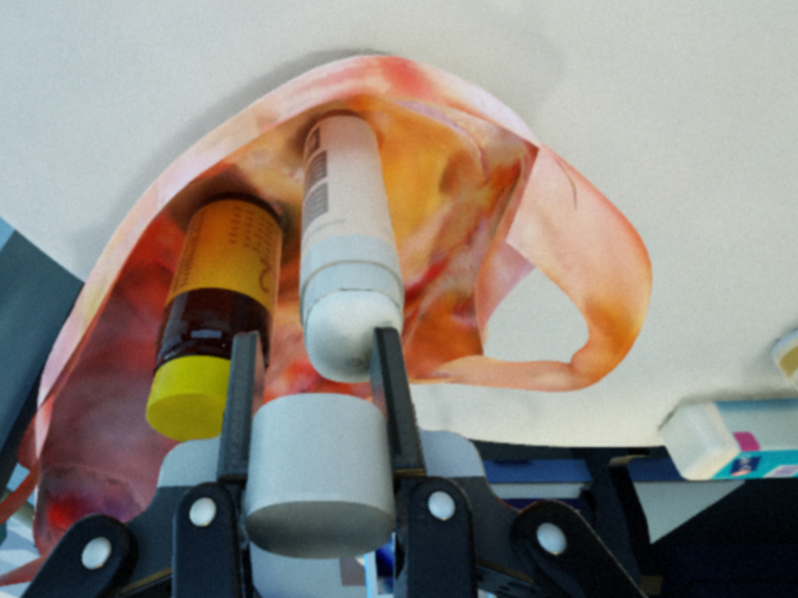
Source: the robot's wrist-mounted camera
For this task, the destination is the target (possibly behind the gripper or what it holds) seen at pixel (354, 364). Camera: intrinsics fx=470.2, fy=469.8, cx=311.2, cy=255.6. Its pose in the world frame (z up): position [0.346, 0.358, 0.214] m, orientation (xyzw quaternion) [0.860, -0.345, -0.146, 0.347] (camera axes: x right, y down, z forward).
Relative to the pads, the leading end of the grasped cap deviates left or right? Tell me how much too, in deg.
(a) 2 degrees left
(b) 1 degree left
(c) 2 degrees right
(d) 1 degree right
c

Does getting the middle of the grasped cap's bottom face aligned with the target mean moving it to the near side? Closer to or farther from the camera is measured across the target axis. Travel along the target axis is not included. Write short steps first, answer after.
Leading end at (319, 437), target at (354, 364)
Gap along the axis ≈ 22.1 mm
Pushed straight on, it lands at (319, 359)
Its miss has a component of 5.3 px to the near side
Scale that way ≈ 2.03 px/mm
Offset = 5.3 / 2.03 = 2.6 mm
Answer: No

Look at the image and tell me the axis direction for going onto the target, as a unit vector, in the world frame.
[0.00, 0.00, -1.00]

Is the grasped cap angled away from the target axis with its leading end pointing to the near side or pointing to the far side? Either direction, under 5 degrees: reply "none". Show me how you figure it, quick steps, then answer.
If it were straight, the grasped cap would be seen about 65° from end-on
It's seen about 67° from end-on
Its tail end leans 67 - 65 = 2° to the far side, so its leading end points to the near side
Answer: none

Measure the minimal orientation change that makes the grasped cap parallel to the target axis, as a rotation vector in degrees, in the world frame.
[-1, 1, 0]

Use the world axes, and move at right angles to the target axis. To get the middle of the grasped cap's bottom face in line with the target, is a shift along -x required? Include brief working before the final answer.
Move right ≈ 9.6 mm, along [0.76, -0.65, 0.00]
Move to the far side ≈ 2.6 mm, along [-0.65, -0.76, 0.00]
x: 9.6 × 0.76 + 2.6 × -0.65 = 5.6 mm
Answer: No

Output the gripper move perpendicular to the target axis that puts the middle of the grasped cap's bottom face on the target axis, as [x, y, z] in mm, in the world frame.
[5.6, -8.3, 0.0]

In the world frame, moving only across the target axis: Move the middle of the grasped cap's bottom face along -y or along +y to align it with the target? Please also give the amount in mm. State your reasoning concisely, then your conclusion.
Move right ≈ 9.6 mm, along [0.76, -0.65, 0.00]
Move to the far side ≈ 2.6 mm, along [-0.65, -0.76, 0.00]
y: 9.6 × -0.65 + 2.6 × -0.76 = -8.2 mm
Answer: -y, 8.2 mm
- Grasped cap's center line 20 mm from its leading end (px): (319, 531)
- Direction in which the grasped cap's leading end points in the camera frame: [0.00, -0.71, 0.70]
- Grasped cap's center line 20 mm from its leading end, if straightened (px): (319, 530)
